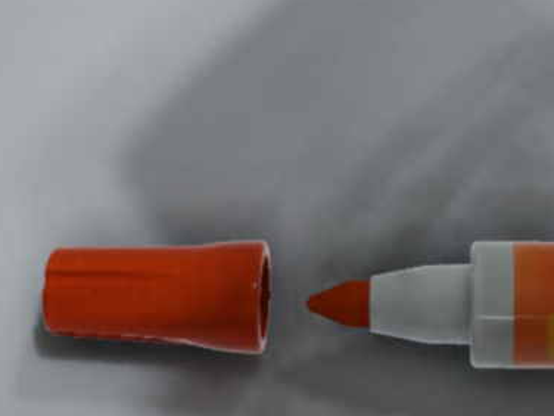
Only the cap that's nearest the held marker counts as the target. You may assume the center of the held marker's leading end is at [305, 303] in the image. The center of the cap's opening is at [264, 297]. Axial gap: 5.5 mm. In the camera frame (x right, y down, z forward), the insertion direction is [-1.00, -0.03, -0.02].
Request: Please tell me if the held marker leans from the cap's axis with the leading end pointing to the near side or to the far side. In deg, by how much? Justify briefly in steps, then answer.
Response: If it were straight, the held marker would be seen about 85° from end-on
It's seen about 84° from end-on
Its rear end leans 85 - 84 = 1° to the near side, so its leading end points to the far side
=> 1 degree to the far side
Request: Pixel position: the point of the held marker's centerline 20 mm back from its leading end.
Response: [458, 304]
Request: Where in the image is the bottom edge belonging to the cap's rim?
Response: [262, 340]
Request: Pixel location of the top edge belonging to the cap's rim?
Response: [266, 254]
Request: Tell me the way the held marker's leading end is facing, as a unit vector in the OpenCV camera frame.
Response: [-1.00, 0.00, 0.00]
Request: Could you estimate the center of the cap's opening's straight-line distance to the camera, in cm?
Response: 21.3 cm
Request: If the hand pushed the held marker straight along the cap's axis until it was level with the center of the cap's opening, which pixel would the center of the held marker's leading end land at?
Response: [262, 302]
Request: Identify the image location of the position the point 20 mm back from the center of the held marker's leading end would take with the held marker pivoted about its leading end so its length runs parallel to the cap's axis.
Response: [458, 308]
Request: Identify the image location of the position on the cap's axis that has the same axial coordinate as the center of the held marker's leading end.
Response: [306, 298]
